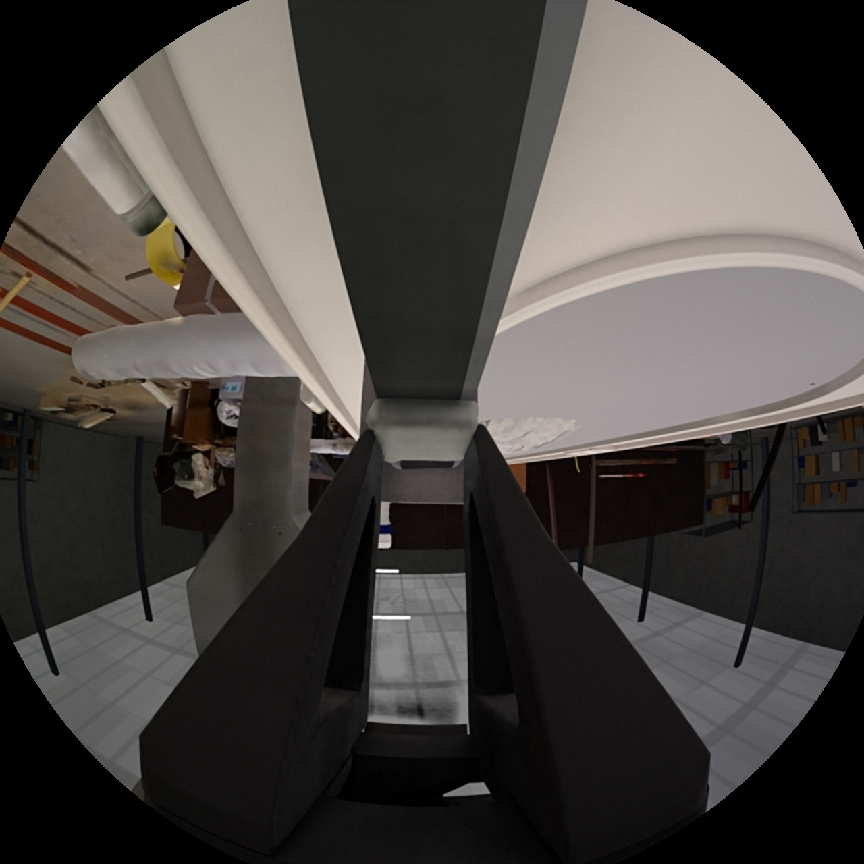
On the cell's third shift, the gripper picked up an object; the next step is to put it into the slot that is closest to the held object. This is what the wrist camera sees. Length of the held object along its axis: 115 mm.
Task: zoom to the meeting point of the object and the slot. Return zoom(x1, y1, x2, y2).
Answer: zoom(230, 170, 630, 570)
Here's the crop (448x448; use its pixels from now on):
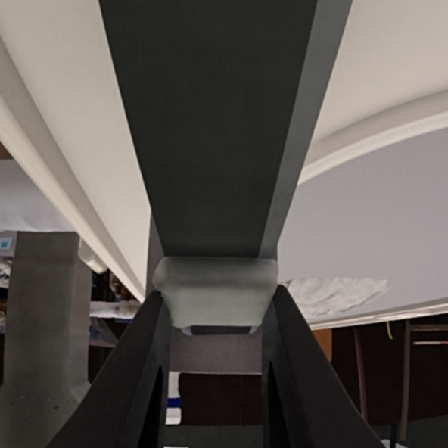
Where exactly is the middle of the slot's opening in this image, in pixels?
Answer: [219, 321]
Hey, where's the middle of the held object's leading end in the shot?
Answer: [217, 316]
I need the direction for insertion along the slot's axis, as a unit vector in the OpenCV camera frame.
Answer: [0.00, 0.14, 0.99]
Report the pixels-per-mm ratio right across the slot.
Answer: 3.3
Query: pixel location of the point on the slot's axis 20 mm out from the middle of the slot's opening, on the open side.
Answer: [218, 316]
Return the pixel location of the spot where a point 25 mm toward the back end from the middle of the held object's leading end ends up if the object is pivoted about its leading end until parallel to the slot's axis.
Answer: [214, 306]
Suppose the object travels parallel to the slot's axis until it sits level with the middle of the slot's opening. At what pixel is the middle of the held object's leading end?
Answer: [219, 322]
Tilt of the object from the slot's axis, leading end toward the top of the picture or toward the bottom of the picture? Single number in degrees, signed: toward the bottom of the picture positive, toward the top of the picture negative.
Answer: 12
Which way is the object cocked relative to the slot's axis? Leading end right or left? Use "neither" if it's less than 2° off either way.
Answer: neither
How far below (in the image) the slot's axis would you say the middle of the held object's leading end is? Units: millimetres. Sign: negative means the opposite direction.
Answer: 0.3
